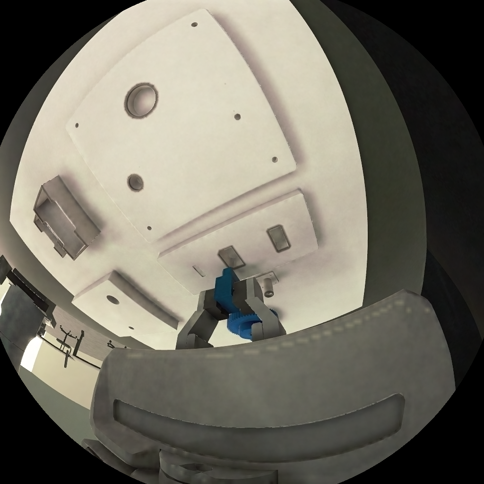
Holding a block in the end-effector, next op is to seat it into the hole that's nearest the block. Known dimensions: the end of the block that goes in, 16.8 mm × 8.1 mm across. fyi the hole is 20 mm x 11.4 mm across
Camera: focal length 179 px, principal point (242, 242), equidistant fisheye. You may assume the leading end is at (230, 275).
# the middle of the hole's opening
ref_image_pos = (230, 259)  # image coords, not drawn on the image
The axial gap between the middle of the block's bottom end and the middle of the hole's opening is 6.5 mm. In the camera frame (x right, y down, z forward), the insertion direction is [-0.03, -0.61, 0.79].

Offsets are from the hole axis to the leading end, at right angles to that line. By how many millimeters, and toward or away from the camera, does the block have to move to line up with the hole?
10.7 mm toward the camera.
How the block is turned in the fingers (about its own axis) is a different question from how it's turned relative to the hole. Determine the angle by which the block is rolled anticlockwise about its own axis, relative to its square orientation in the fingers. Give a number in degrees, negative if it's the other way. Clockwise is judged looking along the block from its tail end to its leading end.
0
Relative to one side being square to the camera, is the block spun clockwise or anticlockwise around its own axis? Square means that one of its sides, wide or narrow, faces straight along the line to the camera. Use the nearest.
anticlockwise
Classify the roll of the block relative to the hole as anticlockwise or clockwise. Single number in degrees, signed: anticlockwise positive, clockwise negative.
-4
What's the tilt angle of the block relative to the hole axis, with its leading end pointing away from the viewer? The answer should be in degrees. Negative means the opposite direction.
0
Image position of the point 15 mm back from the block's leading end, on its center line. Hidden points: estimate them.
(230, 291)
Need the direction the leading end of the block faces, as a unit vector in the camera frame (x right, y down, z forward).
[-0.01, -0.61, 0.80]
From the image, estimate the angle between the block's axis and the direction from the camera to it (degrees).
48
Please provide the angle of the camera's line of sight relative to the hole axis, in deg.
43
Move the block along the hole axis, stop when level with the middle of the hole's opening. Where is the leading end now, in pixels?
(231, 269)
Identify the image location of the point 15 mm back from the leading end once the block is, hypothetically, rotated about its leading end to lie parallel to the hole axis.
(230, 291)
